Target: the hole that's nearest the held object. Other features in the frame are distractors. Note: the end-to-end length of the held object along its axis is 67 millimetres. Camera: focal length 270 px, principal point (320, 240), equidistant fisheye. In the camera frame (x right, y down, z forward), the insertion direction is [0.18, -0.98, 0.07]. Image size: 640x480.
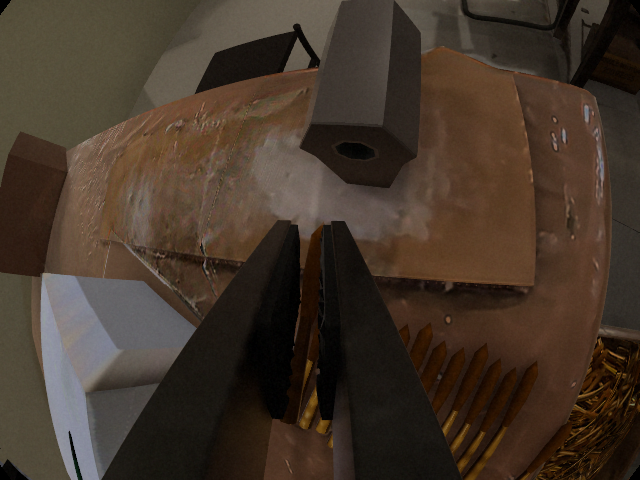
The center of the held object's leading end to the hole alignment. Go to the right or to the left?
right
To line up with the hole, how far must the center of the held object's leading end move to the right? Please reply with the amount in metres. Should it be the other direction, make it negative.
0.0059
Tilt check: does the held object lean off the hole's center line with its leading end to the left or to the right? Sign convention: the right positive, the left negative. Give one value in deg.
0
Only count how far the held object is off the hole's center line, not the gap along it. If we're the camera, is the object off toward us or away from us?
away from us
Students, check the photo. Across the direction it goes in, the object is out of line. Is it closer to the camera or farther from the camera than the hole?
Farther
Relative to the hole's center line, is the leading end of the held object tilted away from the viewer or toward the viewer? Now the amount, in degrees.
4 degrees away
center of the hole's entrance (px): (355, 151)
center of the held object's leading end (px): (323, 221)
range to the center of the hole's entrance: 8.3 cm
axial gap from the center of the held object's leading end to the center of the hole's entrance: 0.0216 m
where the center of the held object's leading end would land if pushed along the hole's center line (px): (335, 158)
